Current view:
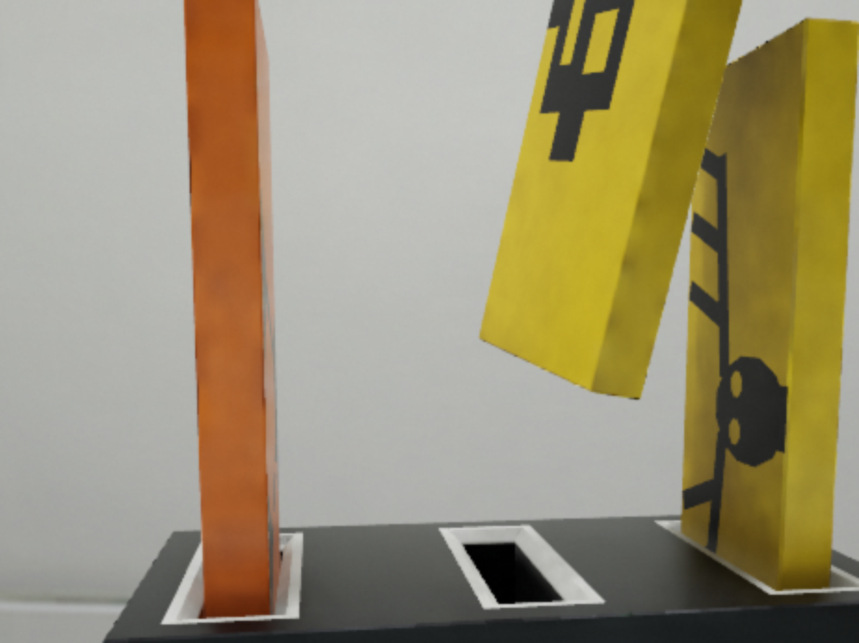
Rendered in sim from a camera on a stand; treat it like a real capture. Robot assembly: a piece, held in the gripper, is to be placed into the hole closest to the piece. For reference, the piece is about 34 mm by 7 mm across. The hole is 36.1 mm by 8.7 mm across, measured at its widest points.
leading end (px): (550, 367)
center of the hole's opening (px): (510, 560)
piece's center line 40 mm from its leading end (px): (628, 42)
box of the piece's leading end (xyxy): [477, 339, 642, 401]
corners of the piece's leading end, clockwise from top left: (477, 339), (521, 347), (642, 401), (589, 392)
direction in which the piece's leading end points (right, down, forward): [-0.22, 0.96, 0.19]
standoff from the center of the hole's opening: 25.6 mm
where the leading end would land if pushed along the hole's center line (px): (548, 563)
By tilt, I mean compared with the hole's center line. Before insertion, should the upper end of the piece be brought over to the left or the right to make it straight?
left
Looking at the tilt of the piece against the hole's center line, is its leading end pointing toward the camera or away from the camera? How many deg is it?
away, 3 degrees
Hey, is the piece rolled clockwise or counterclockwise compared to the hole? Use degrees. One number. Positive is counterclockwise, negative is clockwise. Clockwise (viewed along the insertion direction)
13
